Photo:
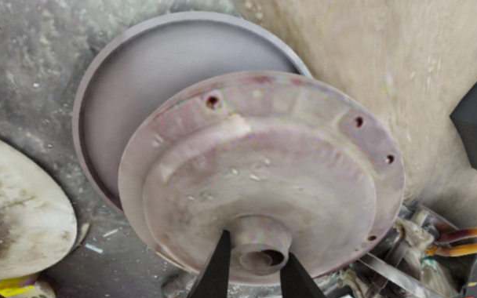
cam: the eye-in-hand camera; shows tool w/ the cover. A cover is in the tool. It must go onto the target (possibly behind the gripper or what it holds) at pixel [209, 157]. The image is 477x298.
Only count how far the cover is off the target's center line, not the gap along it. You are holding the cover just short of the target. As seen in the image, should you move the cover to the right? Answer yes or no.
No
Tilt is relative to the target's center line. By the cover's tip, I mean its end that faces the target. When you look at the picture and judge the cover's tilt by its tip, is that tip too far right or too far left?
The tip is too far right.
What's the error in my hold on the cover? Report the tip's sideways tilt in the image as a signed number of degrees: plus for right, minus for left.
10°
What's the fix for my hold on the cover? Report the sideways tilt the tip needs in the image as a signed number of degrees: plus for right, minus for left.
-10°
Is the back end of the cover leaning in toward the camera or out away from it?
away
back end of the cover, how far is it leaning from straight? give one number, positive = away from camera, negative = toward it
+3°
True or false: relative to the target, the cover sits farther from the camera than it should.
True
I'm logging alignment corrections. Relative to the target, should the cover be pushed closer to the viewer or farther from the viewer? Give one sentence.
It should be pushed closer to the viewer.
